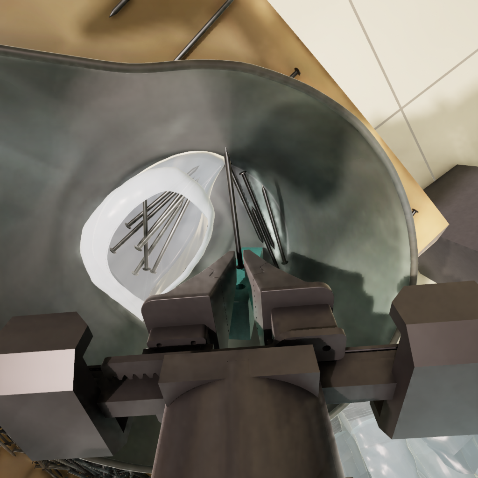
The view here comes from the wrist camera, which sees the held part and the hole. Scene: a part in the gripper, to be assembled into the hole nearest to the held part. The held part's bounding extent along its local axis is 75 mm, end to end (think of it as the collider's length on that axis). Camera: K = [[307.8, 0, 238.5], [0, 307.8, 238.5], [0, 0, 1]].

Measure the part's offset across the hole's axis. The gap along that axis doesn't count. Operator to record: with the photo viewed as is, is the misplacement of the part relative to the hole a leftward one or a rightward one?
Rightward
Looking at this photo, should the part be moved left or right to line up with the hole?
It should be moved left.
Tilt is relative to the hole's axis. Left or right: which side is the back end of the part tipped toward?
Left
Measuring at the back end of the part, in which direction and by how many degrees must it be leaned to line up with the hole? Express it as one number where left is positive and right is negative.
-3°
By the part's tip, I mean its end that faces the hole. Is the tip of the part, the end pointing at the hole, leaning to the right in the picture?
Yes
